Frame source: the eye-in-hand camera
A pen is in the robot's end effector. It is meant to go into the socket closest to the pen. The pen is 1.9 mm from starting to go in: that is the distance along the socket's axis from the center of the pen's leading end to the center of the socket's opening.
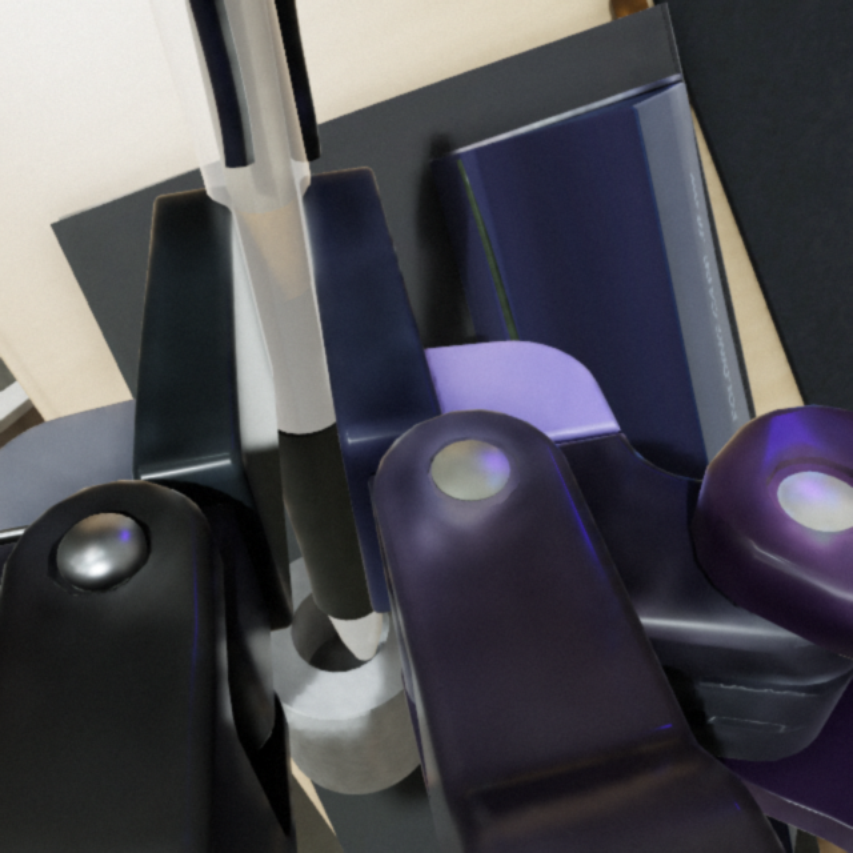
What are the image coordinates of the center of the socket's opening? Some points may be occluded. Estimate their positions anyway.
(340, 625)
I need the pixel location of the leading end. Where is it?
(365, 650)
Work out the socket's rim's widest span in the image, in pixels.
100 px
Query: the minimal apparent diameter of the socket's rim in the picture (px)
89 px
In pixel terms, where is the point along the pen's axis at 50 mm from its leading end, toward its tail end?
(317, 435)
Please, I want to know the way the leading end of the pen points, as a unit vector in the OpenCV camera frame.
[0.07, 0.71, 0.70]
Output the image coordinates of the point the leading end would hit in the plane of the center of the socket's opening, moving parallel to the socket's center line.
(366, 655)
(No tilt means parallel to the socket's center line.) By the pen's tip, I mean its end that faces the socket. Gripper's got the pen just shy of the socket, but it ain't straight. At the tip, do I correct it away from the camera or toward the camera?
Away
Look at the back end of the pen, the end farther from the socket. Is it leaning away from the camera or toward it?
Away
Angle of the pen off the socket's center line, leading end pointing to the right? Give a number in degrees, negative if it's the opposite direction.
+1
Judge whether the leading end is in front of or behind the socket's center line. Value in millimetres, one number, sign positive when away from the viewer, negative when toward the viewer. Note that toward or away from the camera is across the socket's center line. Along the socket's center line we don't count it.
-6
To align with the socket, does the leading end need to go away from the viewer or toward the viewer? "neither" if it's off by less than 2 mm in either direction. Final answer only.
Away
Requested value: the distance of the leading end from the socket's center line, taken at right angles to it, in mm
7 mm
